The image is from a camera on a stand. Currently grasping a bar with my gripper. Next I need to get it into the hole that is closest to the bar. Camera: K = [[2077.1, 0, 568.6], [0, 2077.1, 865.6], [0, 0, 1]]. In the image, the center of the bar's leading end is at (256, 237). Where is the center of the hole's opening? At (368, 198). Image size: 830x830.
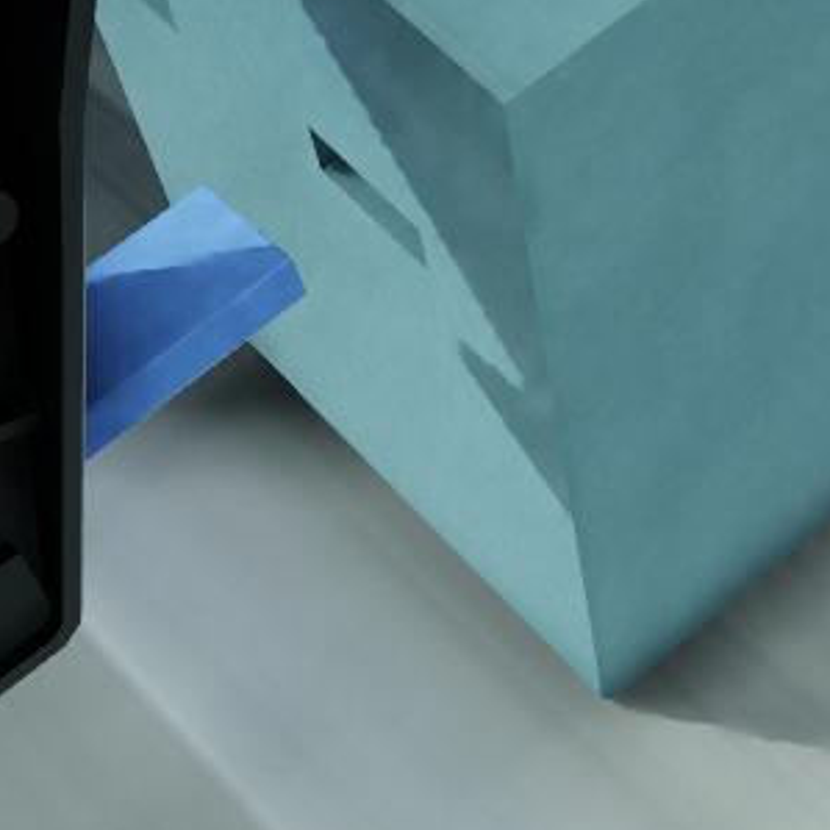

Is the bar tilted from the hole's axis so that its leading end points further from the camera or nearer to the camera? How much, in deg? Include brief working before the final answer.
Leading end at (256, 237)
10 mm back along its center line: (118, 338)
If it were straight, that would be at (118, 339)
The difference has a component of 0.5 px nearer to the camera
At about 2.86 px/mm, that's 0.5 / 2.86 = 0.2 mm
Its rear end leans asin(0.2 / 10) = 1° that way, so its leading end points further from the camera
=> Further, 1°
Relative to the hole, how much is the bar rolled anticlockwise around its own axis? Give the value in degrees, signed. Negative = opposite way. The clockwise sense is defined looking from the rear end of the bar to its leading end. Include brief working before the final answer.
Across its leading end, its midline runs from (248, 217) to (265, 256)
Matched to the hole, that would run from (251, 220) to (262, 254)
So it's rolled about 11° anticlockwise
=> +11
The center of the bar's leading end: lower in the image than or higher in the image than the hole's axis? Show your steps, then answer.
Leading end at (256, 237), hole at (368, 198)
Gap along the axis ≈ 7.2 mm
Pushed straight in, it lands at (353, 166)
Its miss has a component of 35.2 px toward the top of the picture
Scale that way ≈ 18.0 px/mm
Offset = 35.2 / 18.0 = 2.0 mm
=> Higher
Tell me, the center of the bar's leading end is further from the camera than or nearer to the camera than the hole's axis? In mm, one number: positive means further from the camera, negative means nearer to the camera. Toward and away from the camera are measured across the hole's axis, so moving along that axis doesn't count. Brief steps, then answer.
Leading end at (256, 237), hole at (368, 198)
Gap along the axis ≈ 7.2 mm
Pushed straight in, it lands at (353, 166)
Its miss has a component of 6.0 px nearer to the camera
Scale that way ≈ 4.98 px/mm
Offset = 6.0 / 4.98 = 1.2 mm
=> -1.2
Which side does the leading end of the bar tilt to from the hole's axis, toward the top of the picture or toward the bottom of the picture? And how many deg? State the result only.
0°
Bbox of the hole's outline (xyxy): [307, 125, 429, 272]
